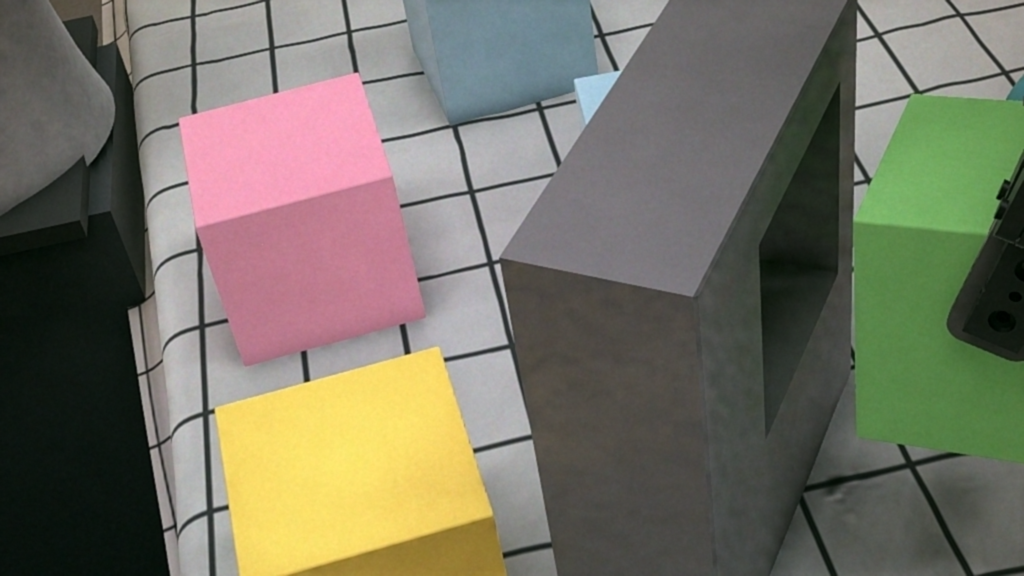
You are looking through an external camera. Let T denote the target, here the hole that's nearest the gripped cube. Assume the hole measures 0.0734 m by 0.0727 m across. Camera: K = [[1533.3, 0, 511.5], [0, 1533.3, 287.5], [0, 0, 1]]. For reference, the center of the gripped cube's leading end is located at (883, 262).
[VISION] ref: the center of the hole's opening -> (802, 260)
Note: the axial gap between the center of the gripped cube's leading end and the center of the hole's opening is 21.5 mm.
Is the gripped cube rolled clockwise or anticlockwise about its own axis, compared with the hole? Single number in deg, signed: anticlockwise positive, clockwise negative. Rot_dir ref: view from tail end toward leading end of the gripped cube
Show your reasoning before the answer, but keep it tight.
Across its leading end, its midline runs from (883, 152) to (883, 363)
Matched to the hole, that would run from (879, 162) to (887, 353)
So it's rolled about 8° clockwise
Answer: -8
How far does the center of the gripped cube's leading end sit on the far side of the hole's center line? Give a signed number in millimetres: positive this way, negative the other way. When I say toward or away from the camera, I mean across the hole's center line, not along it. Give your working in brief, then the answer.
Leading end at (883, 262), hole at (802, 260)
Gap along the axis ≈ 21.5 mm
Pushed straight in, it lands at (807, 248)
Its miss has a component of 2.3 px further from the camera
Scale that way ≈ 0.79 px/mm
Offset = 2.3 / 0.79 = 2.9 mm
Answer: 2.9
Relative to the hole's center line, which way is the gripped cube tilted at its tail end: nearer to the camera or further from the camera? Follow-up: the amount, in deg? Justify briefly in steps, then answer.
If it were straight, the gripped cube would be seen about 80° from end-on
It's seen about 80° from end-on
Its tail end leans 80 - 80 = 0°
Answer: 0°
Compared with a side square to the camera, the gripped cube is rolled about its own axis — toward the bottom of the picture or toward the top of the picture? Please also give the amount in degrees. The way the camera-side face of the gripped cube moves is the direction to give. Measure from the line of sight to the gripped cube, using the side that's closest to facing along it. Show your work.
Across its leading end, its midline runs from (883, 152) to (883, 363)
Square to the camera, that would run from (898, 137) to (868, 387)
So it's rolled about 33° toward the bottom of the picture
Answer: 33° down
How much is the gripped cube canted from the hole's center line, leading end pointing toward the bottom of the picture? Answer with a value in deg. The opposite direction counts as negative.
4
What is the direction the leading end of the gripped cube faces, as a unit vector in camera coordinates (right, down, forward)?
[-0.91, -0.12, 0.40]
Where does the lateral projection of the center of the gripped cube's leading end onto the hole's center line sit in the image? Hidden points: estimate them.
(879, 275)
